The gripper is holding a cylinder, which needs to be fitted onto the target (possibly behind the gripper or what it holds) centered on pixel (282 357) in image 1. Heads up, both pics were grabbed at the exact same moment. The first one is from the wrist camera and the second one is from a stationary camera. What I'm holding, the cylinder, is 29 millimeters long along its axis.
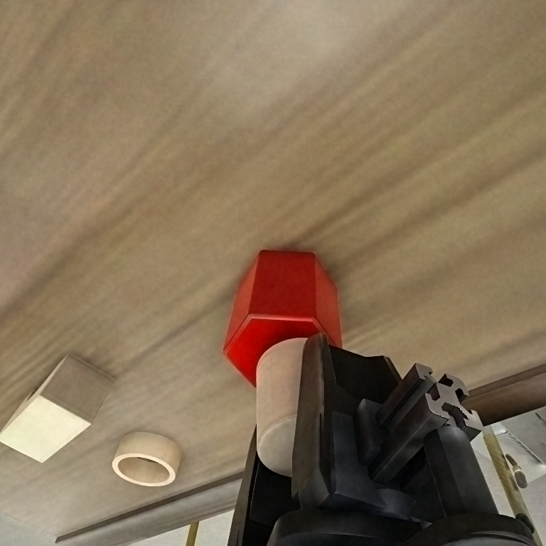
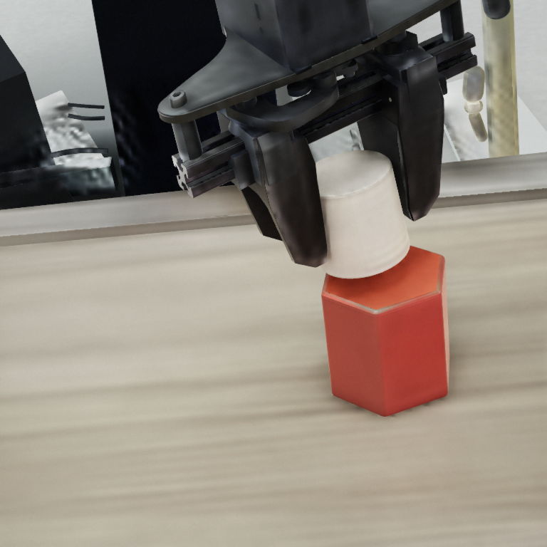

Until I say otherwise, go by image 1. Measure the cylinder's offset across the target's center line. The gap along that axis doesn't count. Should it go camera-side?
No.
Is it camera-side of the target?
Yes.
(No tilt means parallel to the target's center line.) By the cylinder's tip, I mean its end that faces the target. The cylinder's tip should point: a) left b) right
b
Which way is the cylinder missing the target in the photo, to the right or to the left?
It's missing it to the right.
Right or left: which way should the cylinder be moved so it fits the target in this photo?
left
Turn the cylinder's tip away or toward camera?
toward
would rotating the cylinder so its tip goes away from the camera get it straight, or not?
no
